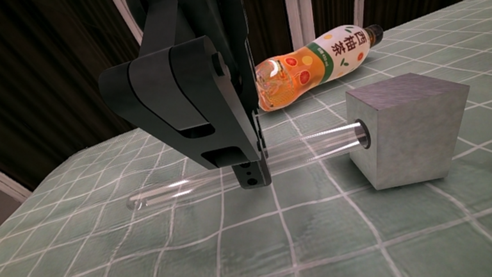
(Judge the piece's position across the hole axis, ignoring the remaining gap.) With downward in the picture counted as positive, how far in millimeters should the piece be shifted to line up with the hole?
+1.1 mm
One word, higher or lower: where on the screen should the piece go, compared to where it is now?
lower
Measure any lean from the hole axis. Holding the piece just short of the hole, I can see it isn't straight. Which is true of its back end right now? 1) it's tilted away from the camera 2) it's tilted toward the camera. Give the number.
1
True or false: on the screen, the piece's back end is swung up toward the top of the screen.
False
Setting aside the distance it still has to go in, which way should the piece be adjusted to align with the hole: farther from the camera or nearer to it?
Farther
